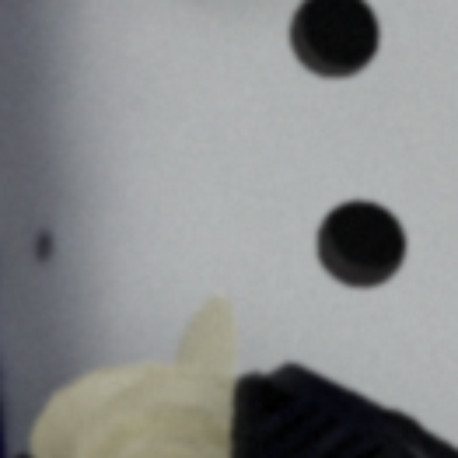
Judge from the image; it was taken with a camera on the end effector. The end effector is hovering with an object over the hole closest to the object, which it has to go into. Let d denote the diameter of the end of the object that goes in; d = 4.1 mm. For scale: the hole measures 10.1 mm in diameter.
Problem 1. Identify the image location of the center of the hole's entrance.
[361, 244]
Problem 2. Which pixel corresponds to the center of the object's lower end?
[221, 288]
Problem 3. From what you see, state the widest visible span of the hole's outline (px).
90
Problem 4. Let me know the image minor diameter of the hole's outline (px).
86
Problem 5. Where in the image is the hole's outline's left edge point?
[316, 242]
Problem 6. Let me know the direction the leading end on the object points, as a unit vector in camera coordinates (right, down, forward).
[0.14, -0.32, 0.94]
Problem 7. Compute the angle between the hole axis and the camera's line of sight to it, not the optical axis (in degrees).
13
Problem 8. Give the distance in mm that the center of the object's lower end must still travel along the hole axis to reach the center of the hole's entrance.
Unclear when looking along the axis: about 47 to 76 mm. A look from the side would help.
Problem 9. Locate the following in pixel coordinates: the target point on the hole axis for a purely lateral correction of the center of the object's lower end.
[288, 382]
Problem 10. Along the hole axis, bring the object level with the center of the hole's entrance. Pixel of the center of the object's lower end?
[309, 171]
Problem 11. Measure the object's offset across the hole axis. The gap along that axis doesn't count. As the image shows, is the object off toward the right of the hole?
No
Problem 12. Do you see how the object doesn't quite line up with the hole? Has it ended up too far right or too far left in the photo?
It's ended up too far left.
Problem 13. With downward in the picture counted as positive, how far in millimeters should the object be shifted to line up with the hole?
+8 mm
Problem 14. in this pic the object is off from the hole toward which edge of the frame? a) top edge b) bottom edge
a
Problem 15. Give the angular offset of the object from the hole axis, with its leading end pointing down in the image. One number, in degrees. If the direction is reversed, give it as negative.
-12
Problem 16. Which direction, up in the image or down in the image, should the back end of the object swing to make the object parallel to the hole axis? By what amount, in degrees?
12 deg up
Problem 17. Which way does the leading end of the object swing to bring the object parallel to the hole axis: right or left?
right
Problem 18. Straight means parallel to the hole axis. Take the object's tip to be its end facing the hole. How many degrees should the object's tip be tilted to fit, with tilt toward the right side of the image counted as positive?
4°
